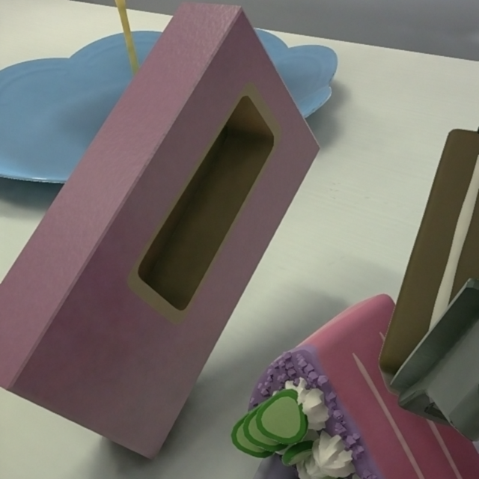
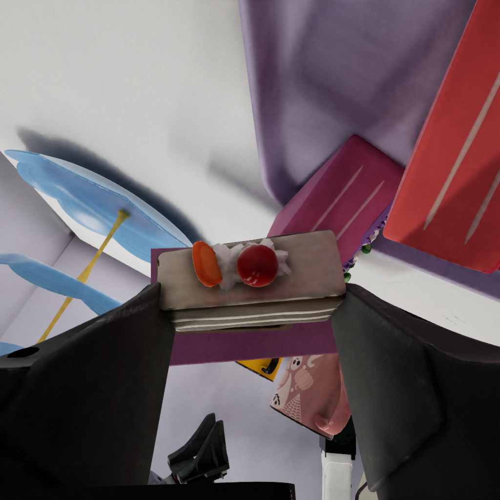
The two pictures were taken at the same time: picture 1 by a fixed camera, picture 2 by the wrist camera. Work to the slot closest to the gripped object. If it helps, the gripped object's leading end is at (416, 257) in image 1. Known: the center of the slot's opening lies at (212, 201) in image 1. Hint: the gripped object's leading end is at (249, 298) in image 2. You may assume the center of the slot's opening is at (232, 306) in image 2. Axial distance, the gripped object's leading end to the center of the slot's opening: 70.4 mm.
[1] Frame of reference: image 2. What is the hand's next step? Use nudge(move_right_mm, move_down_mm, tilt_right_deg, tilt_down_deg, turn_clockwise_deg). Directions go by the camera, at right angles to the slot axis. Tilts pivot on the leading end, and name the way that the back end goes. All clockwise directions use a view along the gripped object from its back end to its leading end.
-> nudge(-1.9, -4.4, 7, 8, 1)

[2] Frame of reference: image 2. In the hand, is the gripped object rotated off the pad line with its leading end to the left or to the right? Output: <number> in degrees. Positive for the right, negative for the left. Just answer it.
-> -1
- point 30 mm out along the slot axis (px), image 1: (292, 223)
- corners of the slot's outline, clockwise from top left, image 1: (243, 87), (278, 142), (182, 314), (134, 273)
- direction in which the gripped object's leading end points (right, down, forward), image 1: [-0.88, -0.22, 0.42]
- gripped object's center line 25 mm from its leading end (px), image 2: (249, 279)
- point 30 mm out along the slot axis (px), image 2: (236, 300)
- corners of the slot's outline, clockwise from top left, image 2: (176, 285), (282, 281), (287, 326), (177, 333)
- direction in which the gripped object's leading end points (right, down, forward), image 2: [-0.01, 0.40, 0.92]
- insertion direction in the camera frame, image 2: [-0.12, 0.27, 0.96]
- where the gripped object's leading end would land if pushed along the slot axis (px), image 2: (235, 314)
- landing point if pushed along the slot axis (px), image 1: (203, 198)

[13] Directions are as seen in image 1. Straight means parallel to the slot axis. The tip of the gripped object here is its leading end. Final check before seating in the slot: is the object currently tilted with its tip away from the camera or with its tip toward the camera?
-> It is tilted with its tip 10° toward the camera.

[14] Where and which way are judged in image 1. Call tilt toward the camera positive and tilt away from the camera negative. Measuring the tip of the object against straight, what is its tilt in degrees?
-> +10°

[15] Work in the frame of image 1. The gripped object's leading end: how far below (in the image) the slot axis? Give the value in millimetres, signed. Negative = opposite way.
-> -0.3
